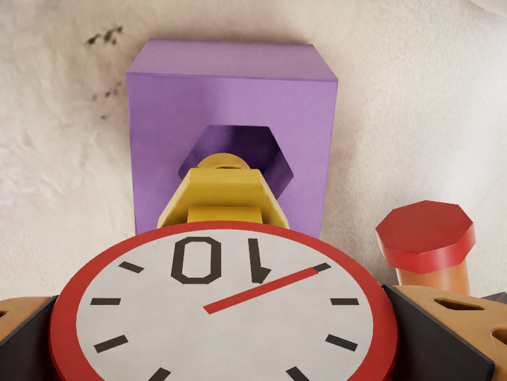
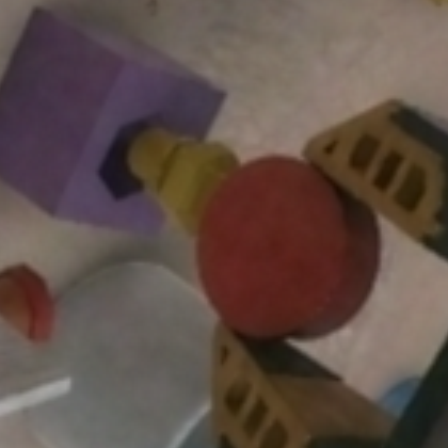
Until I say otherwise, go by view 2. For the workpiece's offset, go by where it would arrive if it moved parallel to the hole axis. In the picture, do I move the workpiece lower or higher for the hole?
Move it lower in the picture.

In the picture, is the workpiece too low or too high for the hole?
It's too high in the picture.

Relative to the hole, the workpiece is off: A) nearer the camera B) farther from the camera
A
